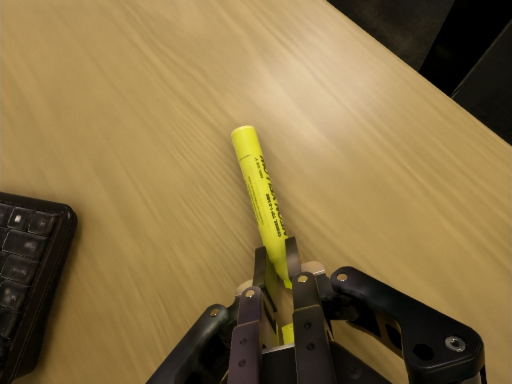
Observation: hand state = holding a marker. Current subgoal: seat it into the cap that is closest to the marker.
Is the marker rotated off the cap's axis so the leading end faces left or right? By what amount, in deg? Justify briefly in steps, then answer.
Leading end at [292, 289]
50 mm back along its center line: [269, 214]
If it were straight, that would be at [270, 214]
The difference has a component of 1.7 px left
At about 1.48 px/mm, that's 1.7 / 1.48 = 1.1 mm
Its tail end leans asin(1.1 / 50) = 1° that way, so its leading end points right
=> right, 1°
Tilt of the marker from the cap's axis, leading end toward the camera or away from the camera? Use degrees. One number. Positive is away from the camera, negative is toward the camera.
4
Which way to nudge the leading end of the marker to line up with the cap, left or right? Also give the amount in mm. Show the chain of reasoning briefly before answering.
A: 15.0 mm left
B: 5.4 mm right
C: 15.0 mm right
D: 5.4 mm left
Leading end at [292, 289], cap at [292, 325]
Gap along the axis ≈ 20.5 mm
Pushed straight in, it lands at [301, 323]
Its miss has a component of 8.8 px right
Scale that way ≈ 1.62 px/mm
Offset = 8.8 / 1.62 = 5.4 mm
=> D
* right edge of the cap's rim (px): [303, 322]
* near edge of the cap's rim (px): [293, 327]
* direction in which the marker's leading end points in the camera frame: [0.28, 0.94, -0.20]
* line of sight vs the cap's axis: 79°
